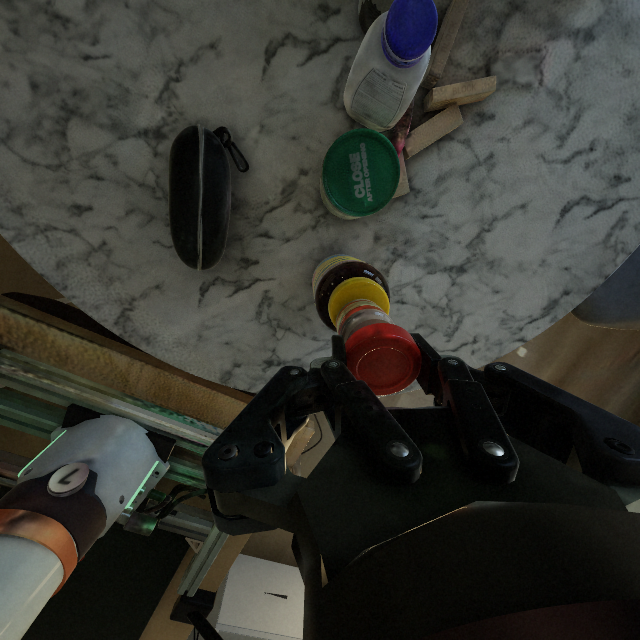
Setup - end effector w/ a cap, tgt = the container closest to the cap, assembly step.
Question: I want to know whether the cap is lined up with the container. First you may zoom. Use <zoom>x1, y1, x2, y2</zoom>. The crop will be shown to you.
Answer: <zoom>280, 280, 450, 450</zoom>
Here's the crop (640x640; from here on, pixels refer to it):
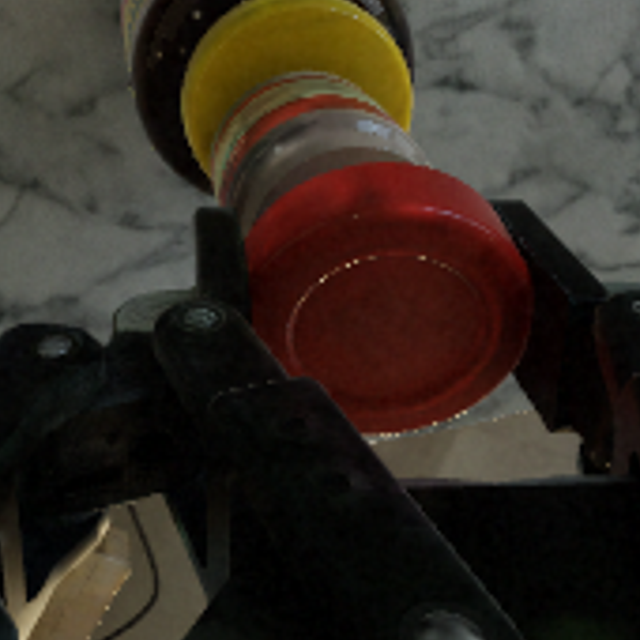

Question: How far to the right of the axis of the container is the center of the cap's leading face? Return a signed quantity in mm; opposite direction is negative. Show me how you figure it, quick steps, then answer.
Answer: Leading end at x=370, y=278, container at x=350, y=243
Gap along the axis ≈ 32.6 mm
Pushed straight on, it lands at x=325, y=205
Its miss has a component of 27.7 px to the left
Scale that way ≈ 5.12 px/mm
Offset = 27.7 / 5.12 = 5.4 mm
Final answer: -5.4

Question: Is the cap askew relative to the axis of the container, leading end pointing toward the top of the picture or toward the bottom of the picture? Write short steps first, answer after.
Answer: Leading end at x=370, y=278
10 mm back along its center line: x=382, y=319
If it were straight, that would be at x=388, y=306
The difference has a component of 13.2 px toward the bottom of the picture
At about 6.01 px/mm, that's 13.2 / 6.01 = 2.2 mm
Its rear end leans asin(2.2 / 10) = 13° that way, so its leading end points toward the top of the picture
Final answer: up

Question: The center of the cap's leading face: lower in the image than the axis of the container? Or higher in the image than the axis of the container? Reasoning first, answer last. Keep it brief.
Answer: Leading end at x=370, y=278, container at x=350, y=243
Gap along the axis ≈ 32.6 mm
Pushed straight on, it lands at x=325, y=205
Its miss has a component of 38.9 px toward the top of the picture
Scale that way ≈ 4.82 px/mm
Offset = 38.9 / 4.82 = 8.1 mm
Final answer: higher
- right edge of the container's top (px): x=451, y=241
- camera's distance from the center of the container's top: 19.5 cm
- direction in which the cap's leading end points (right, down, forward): [0.02, -0.51, 0.86]
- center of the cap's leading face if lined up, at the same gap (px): x=400, y=322
